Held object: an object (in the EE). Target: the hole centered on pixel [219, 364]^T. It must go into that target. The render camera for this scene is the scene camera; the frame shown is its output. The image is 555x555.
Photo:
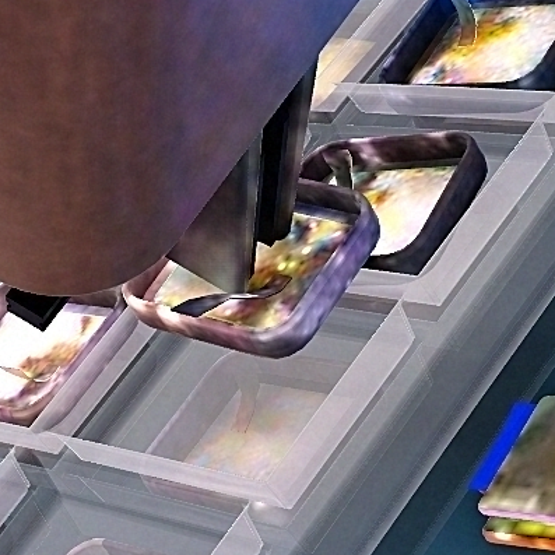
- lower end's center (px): (259, 274)
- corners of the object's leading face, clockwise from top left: (227, 188), (396, 224), (295, 369), (126, 324)
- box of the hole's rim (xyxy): [45, 264, 404, 480]
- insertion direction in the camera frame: [0.48, 0.71, 0.52]
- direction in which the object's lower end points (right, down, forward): [0.41, 0.65, 0.64]
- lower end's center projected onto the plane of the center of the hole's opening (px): (274, 297)
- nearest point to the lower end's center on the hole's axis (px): (204, 342)
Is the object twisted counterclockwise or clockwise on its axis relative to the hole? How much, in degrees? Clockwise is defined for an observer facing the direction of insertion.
0°
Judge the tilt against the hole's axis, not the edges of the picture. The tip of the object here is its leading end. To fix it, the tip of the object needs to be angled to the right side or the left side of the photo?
It needs to be angled to the right side.
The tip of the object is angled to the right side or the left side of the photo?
It is angled to the left side.
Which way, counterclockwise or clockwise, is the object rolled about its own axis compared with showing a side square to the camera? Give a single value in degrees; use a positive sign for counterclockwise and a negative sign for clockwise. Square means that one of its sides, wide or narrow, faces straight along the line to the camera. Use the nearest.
34
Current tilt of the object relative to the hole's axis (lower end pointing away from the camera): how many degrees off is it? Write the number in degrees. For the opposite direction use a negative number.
9
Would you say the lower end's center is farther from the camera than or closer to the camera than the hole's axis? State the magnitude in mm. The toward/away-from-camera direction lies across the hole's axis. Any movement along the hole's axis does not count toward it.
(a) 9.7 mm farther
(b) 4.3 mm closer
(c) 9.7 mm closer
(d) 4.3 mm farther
a
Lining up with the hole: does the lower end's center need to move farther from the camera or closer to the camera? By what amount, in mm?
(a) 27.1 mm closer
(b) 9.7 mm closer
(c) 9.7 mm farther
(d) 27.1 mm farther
b
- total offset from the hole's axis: 19.5 mm
